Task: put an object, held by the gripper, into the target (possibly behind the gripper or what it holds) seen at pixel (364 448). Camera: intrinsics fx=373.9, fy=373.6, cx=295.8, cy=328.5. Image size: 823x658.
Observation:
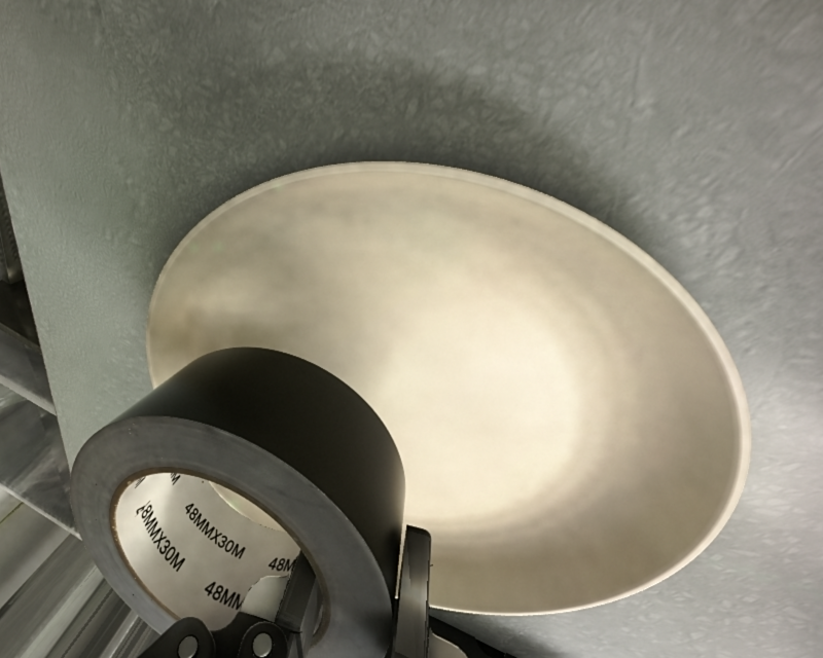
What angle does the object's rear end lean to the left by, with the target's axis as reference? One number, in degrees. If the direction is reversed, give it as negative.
-1

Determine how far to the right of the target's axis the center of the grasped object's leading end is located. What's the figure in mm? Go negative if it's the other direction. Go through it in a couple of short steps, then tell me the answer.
Leading end at x=270, y=466, target at x=364, y=448
Gap along the axis ≈ 26.6 mm
Pushed straight in, it lands at x=293, y=425
Its miss has a component of 74.7 px to the left
Scale that way ≈ 2.09 px/mm
Offset = 74.7 / 2.09 = 35.7 mm
So: -35.7

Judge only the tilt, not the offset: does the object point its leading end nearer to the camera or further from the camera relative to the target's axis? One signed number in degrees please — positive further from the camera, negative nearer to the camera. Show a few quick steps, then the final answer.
If it were straight, the object would be seen about 57° from end-on
It's seen about 47° from end-on
Its rear end leans 57 - 47 = 10° nearer to the camera, so its leading end points further from the camera
So: 10

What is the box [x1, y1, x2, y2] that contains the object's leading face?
[159, 346, 405, 564]

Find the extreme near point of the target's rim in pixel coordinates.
x=507, y=191

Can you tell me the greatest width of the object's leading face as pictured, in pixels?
267 px

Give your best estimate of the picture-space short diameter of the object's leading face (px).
192 px

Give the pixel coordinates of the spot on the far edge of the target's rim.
x=304, y=556

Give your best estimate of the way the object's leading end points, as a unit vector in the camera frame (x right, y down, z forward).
[0.32, -0.35, 0.88]

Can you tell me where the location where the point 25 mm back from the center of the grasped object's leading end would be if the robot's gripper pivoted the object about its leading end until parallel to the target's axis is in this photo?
x=242, y=515
